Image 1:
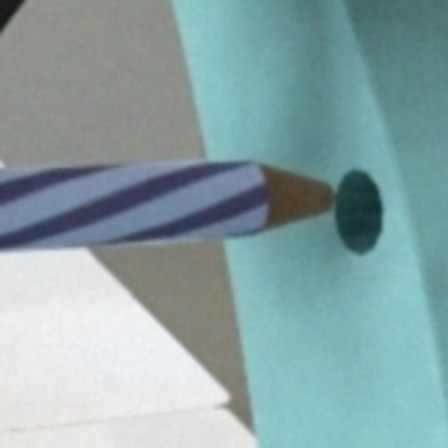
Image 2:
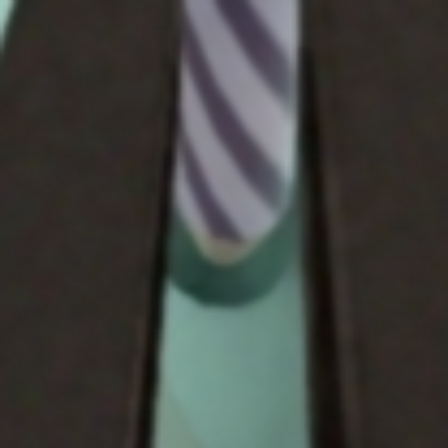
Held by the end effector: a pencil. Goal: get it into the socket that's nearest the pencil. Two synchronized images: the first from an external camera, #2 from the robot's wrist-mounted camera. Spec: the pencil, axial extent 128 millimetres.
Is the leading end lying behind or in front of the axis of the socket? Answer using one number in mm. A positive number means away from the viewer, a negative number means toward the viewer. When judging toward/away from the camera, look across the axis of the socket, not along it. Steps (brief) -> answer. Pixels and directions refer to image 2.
Image 2: leading end at (224, 244), socket at (224, 245)
Image 1: leading end at (327, 196), socket at (357, 212)
Let g be the gap along the axis, d the offset away from image 2's camera, and s the offset to the right in image 2
s ≈ 0.0 mm
In image 2 it looks 0.0 mm out along the axis: 0.43 g + 0.9 d = 0.0
In image 1 it looks 3.0 mm out along the axis: 0.82 g + 0.14 d + 0.56 s = 3.0
Solving: g = 4.0 mm, d = -1.9 mm
Answer: -1.9
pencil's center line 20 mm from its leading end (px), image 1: (145, 206)
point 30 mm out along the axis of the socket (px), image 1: (81, 232)
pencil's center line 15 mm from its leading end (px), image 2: (228, 137)
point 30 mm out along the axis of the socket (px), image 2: (234, 15)
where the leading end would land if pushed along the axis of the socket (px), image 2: (223, 271)
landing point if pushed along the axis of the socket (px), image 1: (358, 194)
